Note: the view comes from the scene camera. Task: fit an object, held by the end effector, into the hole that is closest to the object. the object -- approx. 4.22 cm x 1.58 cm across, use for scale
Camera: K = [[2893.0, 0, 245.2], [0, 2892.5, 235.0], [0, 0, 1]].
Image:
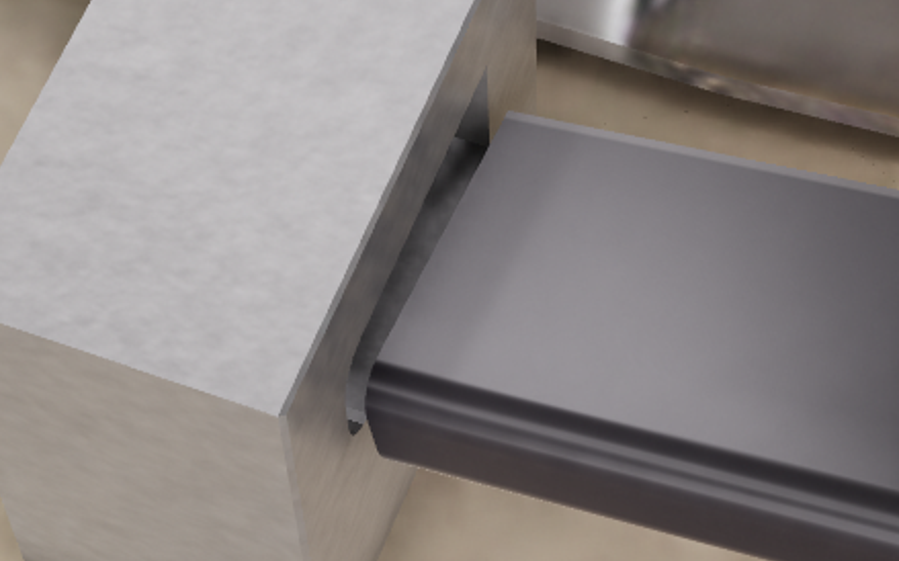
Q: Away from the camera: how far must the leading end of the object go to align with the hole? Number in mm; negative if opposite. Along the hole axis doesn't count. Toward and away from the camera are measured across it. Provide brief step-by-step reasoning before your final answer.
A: Leading end at x=448, y=290, hole at x=419, y=257
Gap along the axis ≈ 3.4 mm
Pushed straight in, it lands at x=420, y=282
Its miss has a component of 8.3 px away from the camera
Scale that way ≈ 1.96 px/mm
Offset = 8.3 / 1.96 = 4.2 mm
Answer: -4.2
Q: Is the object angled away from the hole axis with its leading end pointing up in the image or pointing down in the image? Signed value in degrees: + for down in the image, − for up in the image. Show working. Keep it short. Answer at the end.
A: Leading end at x=448, y=290
30 mm back along its center line: x=695, y=349
If it were straight, that would be at x=700, y=371
The difference has a component of 19.8 px up in the image
At about 9.07 px/mm, that's 19.8 / 9.07 = 2.2 mm
Its back end leans asin(2.2 / 30) = 4° that way, so its leading end points down in the image
Answer: +4
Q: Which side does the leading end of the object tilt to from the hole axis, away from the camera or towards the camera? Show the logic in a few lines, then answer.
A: If it were straight, the object would be seen about 78° from end-on
It's seen about 68° from end-on
Its back end leans 78 - 68 = 10° towards the camera, so its leading end points away from the camera
Answer: Away
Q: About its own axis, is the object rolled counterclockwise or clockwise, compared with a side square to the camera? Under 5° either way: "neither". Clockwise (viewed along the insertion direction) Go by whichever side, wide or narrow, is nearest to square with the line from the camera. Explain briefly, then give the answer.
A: Across its leading end, its midline runs from x=372, y=435 to x=519, y=155
Square to the camera, that would run from x=405, y=470 to x=490, y=110
So it's rolled about 34° clockwise
Answer: Clockwise
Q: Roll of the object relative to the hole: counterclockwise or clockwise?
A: Clockwise
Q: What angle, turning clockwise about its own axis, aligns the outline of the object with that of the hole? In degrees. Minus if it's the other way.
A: -4
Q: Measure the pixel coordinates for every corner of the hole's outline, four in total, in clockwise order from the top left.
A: x=486, y=65, x=489, y=147, x=351, y=452, x=341, y=378
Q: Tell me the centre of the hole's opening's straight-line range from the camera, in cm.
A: 32.7 cm
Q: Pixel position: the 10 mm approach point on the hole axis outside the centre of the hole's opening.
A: x=502, y=283
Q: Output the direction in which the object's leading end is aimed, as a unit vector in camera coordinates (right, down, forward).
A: [-0.87, -0.20, 0.44]
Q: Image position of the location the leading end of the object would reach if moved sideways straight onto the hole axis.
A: x=447, y=266
